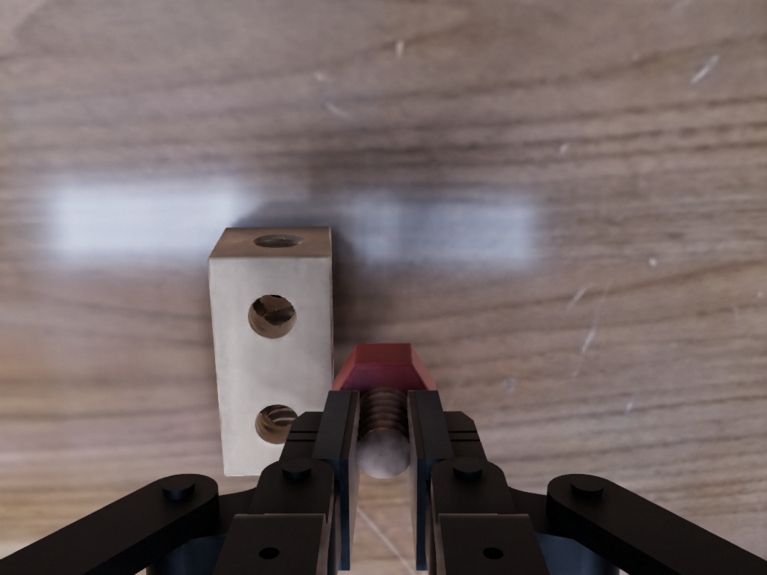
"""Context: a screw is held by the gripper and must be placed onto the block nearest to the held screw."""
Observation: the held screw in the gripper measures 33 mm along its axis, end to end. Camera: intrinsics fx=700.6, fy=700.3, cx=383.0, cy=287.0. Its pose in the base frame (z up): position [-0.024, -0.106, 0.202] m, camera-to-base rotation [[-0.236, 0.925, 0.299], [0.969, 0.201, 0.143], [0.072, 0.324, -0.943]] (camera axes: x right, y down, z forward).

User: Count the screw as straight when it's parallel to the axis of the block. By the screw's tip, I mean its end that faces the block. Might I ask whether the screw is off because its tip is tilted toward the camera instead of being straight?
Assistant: Yes
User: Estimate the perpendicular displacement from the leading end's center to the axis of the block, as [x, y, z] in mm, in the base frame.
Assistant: [3.8, -27.2, 0.0]
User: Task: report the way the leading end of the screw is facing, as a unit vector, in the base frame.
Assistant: [-0.05, 0.07, -1.00]
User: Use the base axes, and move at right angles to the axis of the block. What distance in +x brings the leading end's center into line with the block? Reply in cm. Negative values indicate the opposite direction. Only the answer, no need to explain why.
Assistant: +0.38
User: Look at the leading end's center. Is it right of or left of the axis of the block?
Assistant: Right
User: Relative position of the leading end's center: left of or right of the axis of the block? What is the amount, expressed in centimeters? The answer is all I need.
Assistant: Right, 2.74 cm
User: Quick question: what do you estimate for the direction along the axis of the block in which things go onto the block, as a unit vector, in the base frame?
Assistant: [0.00, 0.00, -1.00]
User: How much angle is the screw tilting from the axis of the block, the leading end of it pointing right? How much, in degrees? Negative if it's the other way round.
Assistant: +4
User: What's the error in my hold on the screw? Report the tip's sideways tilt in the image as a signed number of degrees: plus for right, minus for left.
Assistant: 4°
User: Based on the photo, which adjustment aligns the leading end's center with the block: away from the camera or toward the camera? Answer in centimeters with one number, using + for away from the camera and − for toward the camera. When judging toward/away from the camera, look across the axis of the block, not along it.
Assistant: -0.20
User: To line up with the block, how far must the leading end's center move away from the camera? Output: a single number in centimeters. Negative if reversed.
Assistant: -0.20
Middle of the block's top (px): (275, 372)
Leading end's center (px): (383, 382)
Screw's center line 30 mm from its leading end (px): (383, 449)
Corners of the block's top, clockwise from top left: (205, 257), (331, 255), (336, 474), (223, 478)
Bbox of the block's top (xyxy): [205, 255, 336, 478]
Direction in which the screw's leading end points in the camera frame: [0.00, -0.35, 0.94]
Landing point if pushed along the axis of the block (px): (383, 378)
